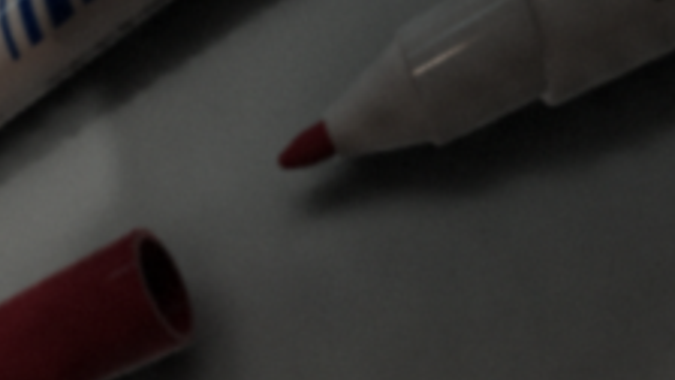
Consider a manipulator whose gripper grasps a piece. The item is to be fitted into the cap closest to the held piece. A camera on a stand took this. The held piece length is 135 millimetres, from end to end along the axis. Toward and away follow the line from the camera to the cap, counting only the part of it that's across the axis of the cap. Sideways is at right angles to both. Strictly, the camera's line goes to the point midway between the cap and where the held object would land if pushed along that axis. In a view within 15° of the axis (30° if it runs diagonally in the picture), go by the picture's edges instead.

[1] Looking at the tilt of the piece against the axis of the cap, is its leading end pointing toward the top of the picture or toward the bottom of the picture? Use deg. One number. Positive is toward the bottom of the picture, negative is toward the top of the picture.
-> 0
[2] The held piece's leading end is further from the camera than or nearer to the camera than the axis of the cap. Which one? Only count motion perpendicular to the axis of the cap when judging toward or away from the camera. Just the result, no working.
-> Further
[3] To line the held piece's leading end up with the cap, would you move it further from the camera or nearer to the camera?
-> Nearer
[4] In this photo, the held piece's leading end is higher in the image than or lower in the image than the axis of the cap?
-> Higher
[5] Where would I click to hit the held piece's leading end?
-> (278, 164)
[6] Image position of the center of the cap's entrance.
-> (166, 285)
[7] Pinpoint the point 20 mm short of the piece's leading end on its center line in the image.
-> (482, 54)
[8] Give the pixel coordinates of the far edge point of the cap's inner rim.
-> (179, 276)
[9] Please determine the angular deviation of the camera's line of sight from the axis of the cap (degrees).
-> 71°
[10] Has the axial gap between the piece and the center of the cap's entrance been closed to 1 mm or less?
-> No
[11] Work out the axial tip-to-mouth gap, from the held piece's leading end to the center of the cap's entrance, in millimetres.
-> 15.1 mm
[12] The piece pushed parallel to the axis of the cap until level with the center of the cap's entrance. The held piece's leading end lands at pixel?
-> (161, 227)
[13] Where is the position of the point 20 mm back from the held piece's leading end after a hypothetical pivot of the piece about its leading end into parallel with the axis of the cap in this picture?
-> (481, 55)
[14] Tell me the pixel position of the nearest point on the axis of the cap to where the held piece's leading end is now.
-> (292, 225)
